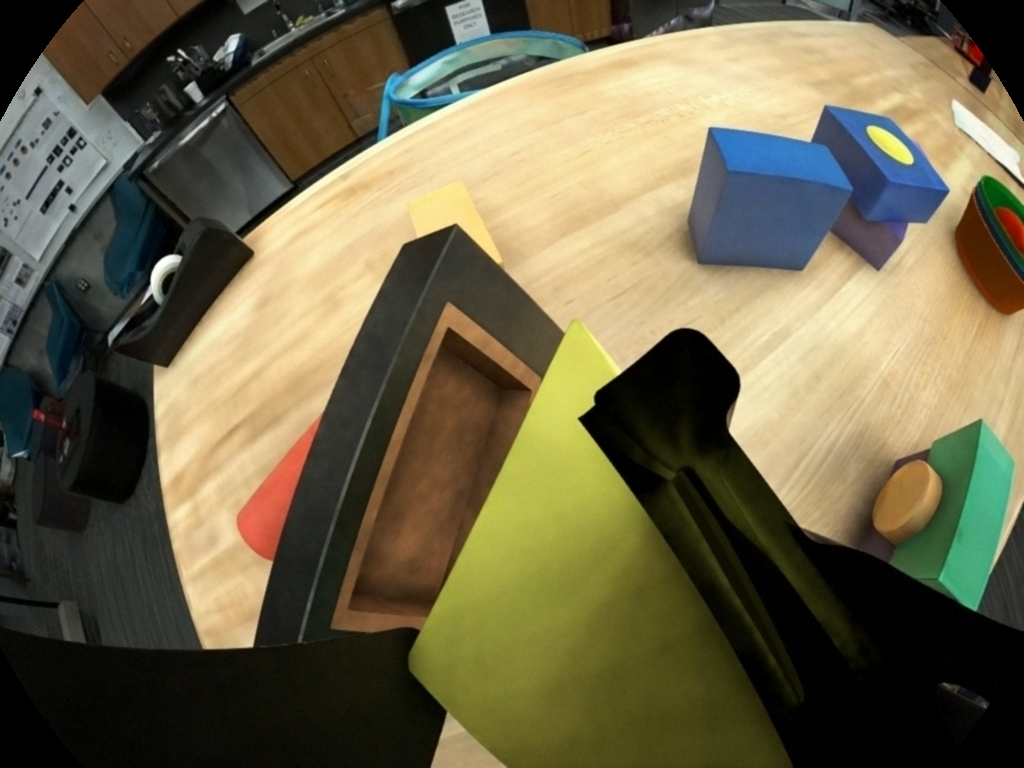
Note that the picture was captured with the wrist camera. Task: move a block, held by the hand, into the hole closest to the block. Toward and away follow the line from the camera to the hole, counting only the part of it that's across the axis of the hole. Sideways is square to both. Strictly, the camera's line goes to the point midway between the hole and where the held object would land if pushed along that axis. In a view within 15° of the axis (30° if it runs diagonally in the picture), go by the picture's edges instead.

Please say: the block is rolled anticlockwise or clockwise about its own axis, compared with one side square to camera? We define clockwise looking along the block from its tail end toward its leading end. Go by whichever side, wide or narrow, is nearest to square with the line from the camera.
Clockwise
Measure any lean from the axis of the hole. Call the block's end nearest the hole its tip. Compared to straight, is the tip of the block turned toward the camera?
No
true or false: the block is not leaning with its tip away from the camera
false
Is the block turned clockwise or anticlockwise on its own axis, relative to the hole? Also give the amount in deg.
Clockwise, 11°
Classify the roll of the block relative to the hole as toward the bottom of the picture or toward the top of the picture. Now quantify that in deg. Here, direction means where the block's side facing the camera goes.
Up, 11°
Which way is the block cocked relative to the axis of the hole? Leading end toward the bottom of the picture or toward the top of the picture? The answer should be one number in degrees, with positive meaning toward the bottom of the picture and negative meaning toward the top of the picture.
1
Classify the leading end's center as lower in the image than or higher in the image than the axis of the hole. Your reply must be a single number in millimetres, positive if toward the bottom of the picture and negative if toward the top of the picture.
-0.1
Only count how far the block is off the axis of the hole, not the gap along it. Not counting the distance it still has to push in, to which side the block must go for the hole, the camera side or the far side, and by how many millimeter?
To the far side, 3.6 mm.
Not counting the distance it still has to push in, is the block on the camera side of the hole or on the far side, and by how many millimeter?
On the camera side, 3.6 mm.
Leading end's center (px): [561, 520]
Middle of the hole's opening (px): [453, 489]
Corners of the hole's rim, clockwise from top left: [447, 325], [535, 392], [463, 617], [346, 612]
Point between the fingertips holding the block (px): [541, 594]
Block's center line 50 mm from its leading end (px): [823, 564]
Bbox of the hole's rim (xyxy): [346, 325, 535, 617]
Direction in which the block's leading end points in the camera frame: [-0.65, 0.06, 0.76]
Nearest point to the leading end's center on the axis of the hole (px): [569, 522]
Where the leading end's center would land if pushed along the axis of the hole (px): [444, 485]
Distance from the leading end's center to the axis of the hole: 3.6 mm
